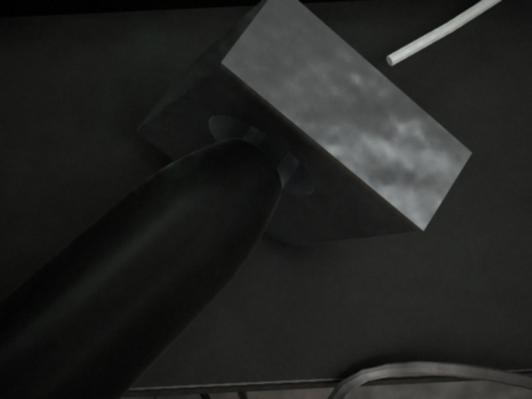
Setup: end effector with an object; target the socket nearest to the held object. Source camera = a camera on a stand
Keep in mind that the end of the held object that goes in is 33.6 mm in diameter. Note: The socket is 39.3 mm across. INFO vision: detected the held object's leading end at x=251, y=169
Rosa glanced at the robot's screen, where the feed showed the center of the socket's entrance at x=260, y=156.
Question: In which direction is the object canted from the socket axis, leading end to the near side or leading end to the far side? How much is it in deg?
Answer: far side, 18°

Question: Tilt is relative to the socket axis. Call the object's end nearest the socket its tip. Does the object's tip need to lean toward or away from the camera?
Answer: It needs to lean toward the camera.

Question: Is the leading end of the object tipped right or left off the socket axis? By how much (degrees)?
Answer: right, 10°

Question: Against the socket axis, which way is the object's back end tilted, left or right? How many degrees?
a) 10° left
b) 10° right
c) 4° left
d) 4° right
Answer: a

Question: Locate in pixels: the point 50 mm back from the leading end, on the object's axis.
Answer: x=143, y=270

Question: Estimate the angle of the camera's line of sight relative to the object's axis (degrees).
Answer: 55°

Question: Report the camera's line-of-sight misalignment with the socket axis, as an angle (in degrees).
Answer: 72°

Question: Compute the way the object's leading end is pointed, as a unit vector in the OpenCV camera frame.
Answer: [0.59, -0.58, 0.57]

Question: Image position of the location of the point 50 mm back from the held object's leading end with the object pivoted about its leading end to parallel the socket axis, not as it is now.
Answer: x=157, y=302

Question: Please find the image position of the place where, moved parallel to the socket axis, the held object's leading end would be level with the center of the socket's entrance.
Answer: x=260, y=156
